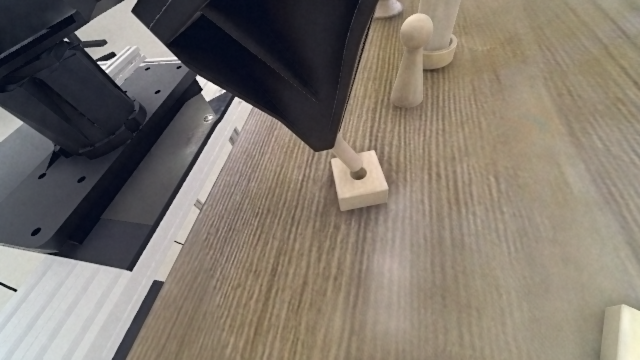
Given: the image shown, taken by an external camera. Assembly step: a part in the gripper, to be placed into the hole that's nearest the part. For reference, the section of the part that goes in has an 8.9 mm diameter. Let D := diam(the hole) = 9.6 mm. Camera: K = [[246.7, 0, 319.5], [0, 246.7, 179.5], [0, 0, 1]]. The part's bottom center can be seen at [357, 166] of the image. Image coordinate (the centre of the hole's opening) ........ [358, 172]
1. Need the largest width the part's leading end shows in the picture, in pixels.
16 px
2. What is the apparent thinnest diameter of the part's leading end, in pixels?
9 px
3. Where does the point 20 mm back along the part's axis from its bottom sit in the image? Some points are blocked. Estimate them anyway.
[336, 143]
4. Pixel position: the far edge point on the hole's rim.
[357, 166]
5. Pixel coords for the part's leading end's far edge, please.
[357, 160]
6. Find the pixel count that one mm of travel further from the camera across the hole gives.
1.4
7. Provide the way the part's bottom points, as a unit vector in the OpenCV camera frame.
[0.64, 0.58, 0.51]
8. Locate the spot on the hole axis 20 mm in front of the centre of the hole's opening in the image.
[356, 150]
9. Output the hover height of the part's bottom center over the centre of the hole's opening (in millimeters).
6.1 mm
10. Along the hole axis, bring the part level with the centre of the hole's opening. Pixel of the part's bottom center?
[357, 172]
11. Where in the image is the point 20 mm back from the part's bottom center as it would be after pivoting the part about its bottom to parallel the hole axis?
[355, 142]
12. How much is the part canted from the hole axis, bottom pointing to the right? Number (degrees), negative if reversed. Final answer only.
31
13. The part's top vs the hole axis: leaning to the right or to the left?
left
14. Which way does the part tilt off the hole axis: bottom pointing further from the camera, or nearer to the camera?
nearer
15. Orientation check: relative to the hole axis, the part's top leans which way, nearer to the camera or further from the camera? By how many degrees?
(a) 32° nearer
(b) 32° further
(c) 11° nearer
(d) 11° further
d
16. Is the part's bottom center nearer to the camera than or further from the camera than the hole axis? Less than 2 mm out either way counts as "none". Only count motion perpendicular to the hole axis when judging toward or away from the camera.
none
